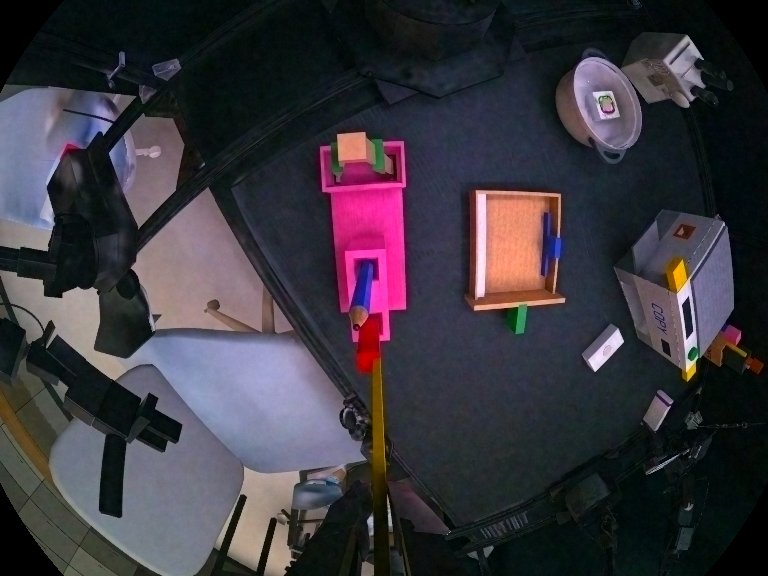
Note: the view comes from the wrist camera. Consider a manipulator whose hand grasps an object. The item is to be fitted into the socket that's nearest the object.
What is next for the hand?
Shift the object 3.3 mm further from the camera. Then guide it straight in.
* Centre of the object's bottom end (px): (370, 326)
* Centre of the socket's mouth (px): (370, 324)
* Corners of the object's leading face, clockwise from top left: (360, 319), (378, 317), (379, 334), (362, 335)
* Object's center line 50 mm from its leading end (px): (369, 355)
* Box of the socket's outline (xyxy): [356, 312, 383, 335]
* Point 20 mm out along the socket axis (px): (369, 334)
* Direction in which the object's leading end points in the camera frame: [-0.03, -0.28, 0.96]
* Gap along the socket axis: 11.6 mm
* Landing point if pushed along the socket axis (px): (370, 321)
